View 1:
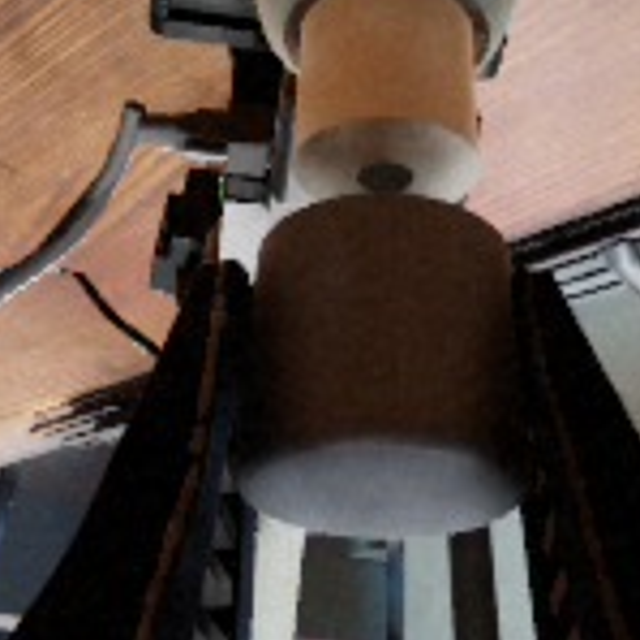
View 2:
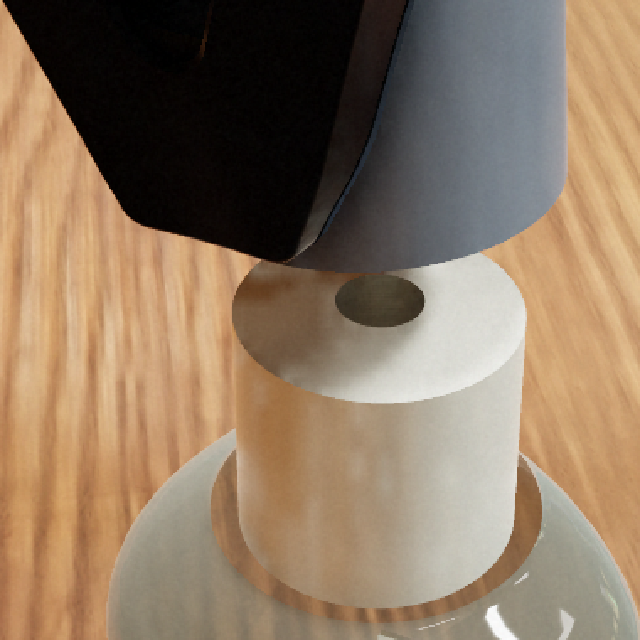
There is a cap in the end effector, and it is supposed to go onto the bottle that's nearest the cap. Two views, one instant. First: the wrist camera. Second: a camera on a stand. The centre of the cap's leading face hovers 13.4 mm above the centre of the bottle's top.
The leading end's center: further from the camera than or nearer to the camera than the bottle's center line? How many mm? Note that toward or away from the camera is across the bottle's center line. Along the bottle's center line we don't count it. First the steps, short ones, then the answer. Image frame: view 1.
View 1: leading end at (383, 267), bottle at (385, 177)
View 2: leading end at (374, 168), bottle at (380, 300)
Let g be the gap along the axis, d the offset away from view 1's camera, and s the offset to the right in view 1
s ≈ -0.1 mm
In view 1 it looks 11.1 mm out along the axis: 0.86 g + 0.52 d = 11.1
In view 2 it looks -0.6 mm across the axis (right is positive): 0.85 d + 0.53 s = -0.6
Solving: g = 13.3 mm, d = -0.6 mm
=> nearer, 0.6 mm
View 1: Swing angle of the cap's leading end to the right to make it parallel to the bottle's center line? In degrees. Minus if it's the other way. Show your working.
Leading end at (383, 267)
20 mm back along its center line: (383, 433)
If it were straight, that would be at (382, 439)
The difference has a component of 0.8 px to the right
At about 9.1 px/mm, that's 0.8 / 9.1 = 0.1 mm
Its back end leans asin(0.1 / 20) = 0° that way
=> 0
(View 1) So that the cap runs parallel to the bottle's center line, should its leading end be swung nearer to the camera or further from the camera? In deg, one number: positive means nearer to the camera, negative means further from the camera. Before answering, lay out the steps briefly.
If it were straight, the cap would be seen about 65° from end-on
It's seen about 60° from end-on
Its back end leans 65 - 60 = 5° nearer to the camera, so its leading end points further from the camera
=> 5
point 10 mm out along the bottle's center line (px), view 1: (385, 244)
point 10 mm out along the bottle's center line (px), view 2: (381, 204)
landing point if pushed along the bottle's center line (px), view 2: (373, 298)
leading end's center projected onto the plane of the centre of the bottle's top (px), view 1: (384, 174)
